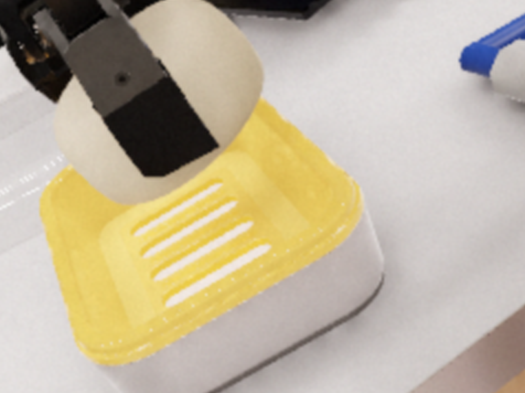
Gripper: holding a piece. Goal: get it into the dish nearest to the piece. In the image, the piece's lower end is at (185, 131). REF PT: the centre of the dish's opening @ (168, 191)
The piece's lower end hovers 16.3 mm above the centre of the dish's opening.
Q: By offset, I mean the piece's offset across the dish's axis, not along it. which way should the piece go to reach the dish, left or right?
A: left

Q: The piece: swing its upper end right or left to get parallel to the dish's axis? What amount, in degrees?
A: 12.8° right

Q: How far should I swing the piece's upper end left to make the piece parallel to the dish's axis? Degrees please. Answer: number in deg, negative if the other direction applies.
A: -12.8
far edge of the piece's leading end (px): (164, 100)
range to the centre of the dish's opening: 30.7 cm
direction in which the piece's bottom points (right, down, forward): [0.69, 0.62, 0.37]
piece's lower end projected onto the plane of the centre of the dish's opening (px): (207, 169)
